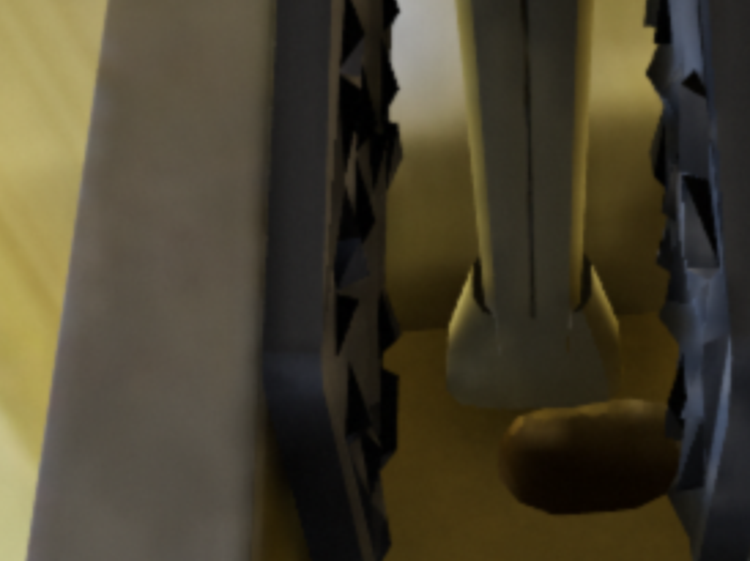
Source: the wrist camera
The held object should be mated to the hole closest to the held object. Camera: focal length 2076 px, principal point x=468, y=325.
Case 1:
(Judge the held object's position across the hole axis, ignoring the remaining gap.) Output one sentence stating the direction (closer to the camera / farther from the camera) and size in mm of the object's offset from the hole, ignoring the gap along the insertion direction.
The object is 5.4 mm farther from the camera.
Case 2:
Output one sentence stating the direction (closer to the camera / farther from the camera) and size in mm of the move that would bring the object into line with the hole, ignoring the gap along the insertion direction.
Move it 5.4 mm closer to the camera.
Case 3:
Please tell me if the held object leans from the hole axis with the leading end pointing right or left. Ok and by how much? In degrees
Left, 11°
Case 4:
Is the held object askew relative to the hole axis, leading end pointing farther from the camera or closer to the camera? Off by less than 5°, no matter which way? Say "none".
Closer
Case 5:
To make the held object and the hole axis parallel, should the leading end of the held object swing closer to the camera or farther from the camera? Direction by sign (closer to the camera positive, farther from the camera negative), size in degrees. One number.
-10
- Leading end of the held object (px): x=534, y=387
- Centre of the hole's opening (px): x=594, y=456
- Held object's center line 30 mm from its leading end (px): x=528, y=110
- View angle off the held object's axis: 36°
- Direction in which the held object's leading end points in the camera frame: [0.04, 0.61, 0.79]
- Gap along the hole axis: 3.4 mm
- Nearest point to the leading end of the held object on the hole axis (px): x=588, y=439
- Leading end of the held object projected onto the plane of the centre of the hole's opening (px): x=541, y=405
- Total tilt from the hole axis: 14°
